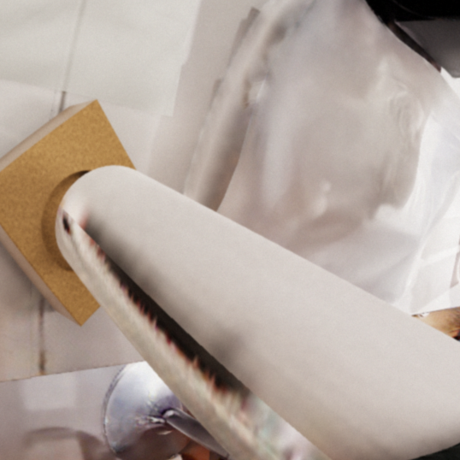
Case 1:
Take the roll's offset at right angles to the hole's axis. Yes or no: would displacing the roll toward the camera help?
No

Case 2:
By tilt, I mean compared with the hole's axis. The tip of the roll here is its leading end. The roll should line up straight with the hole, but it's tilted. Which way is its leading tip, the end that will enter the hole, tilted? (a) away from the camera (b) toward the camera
a

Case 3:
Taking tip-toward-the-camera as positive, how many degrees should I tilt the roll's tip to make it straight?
5 degrees

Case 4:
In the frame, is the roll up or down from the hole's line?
It's up from the line in the frame.

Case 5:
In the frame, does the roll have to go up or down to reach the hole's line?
It has to go down in the frame.

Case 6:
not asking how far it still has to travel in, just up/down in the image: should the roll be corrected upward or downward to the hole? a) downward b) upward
a

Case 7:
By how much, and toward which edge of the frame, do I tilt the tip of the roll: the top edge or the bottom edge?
12° toward the bottom edge

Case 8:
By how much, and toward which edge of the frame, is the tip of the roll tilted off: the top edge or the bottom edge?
12° toward the top edge

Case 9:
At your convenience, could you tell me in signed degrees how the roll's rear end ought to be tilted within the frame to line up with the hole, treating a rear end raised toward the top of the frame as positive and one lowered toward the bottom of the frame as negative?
+12°
